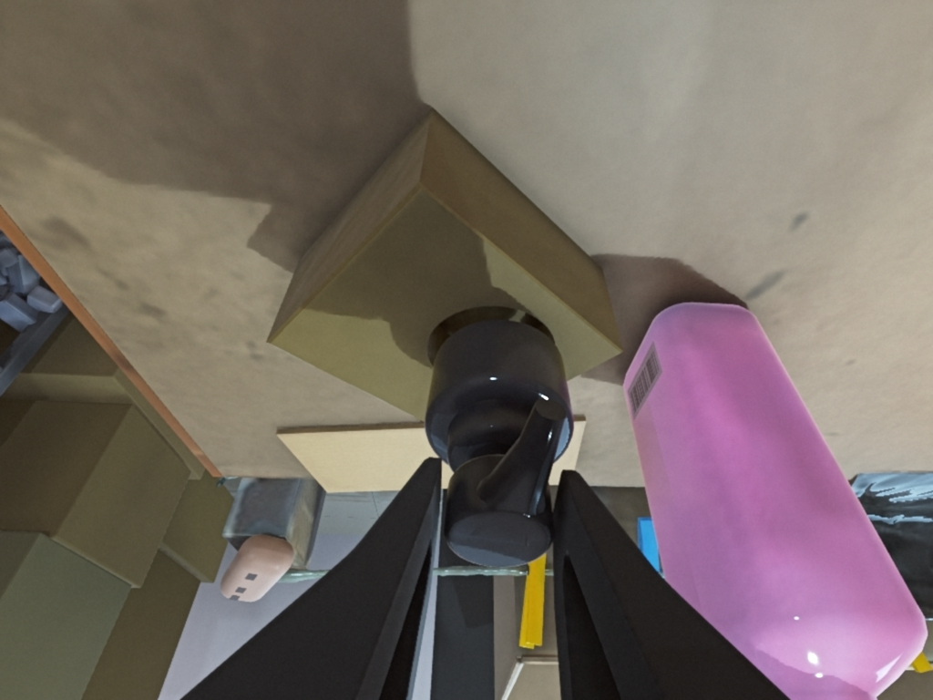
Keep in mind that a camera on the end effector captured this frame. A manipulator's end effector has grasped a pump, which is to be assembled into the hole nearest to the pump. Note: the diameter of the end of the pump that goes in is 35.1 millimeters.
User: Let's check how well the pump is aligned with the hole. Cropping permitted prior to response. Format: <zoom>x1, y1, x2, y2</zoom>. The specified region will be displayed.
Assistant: <zoom>250, 240, 690, 680</zoom>
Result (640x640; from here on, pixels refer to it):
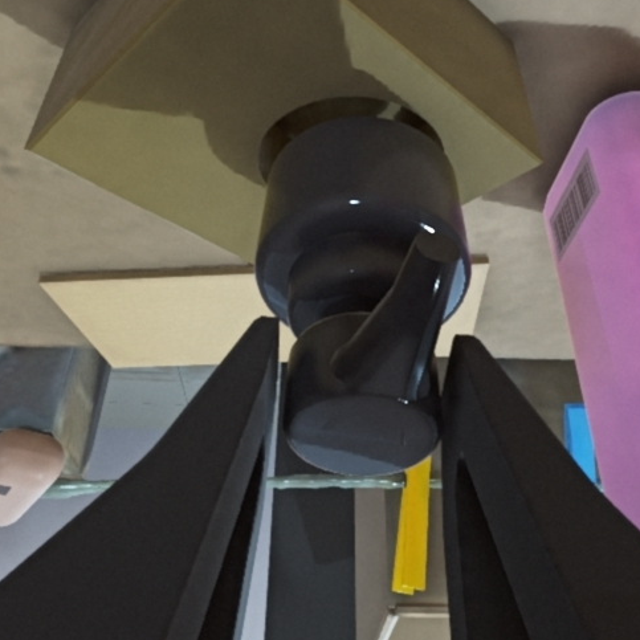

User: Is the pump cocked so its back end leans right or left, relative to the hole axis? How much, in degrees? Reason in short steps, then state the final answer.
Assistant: Leading end at [361, 195]
30 mm back along its center line: [362, 321]
If it were straight, that would be at [365, 345]
The difference has a component of 2.8 px left
At about 6.48 px/mm, that's 2.8 / 6.48 = 0.4 mm
Its back end leans asin(0.4 / 30) = 1° that way, so its leading end points right
=> Left, 1°

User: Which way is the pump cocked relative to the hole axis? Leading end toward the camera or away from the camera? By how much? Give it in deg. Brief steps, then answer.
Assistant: If it were straight, the pump would be seen about 52° from end-on
It's seen about 40° from end-on
Its back end leans 52 - 40 = 12° toward the camera, so its leading end points away from the camera
=> Away, 12°

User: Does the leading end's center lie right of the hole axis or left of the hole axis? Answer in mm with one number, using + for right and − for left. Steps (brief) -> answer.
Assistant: Leading end at [361, 195], hole at [350, 163]
Gap along the axis ≈ 7.8 mm
Pushed straight in, it lands at [360, 163]
Its miss has a component of 10.2 px right
Scale that way ≈ 5.18 px/mm
Offset = 10.2 / 5.18 = 2.0 mm
=> +2.0
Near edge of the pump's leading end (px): [361, 116]
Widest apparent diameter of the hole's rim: 187 px
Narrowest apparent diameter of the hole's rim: 122 px
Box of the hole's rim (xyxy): [257, 96, 444, 218]
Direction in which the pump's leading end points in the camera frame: [0.05, -0.60, 0.80]
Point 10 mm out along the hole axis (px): [351, 204]
